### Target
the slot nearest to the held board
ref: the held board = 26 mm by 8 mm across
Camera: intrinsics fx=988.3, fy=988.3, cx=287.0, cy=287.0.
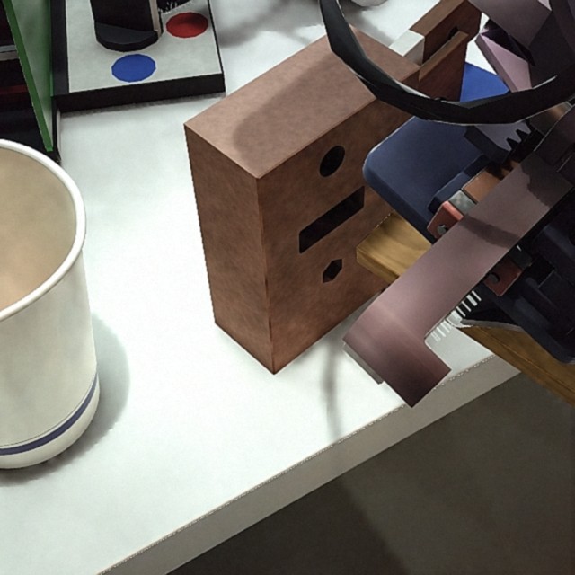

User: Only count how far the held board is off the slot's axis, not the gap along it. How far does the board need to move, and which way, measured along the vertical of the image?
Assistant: 7 mm toward the bottom
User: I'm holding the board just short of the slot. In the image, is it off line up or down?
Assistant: up
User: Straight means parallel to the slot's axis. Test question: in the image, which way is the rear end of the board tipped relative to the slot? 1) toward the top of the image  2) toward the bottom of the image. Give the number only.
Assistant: 1
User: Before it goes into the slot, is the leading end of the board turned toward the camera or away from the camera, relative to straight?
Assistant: toward
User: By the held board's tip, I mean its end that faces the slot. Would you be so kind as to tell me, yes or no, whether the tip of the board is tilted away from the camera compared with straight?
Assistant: No
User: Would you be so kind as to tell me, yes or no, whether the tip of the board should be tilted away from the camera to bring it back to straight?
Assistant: Yes
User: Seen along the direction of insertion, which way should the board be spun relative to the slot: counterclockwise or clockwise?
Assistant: It should be spun clockwise.
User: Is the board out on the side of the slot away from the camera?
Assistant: Yes
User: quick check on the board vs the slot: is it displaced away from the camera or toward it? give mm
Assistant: away from the camera, 3 mm
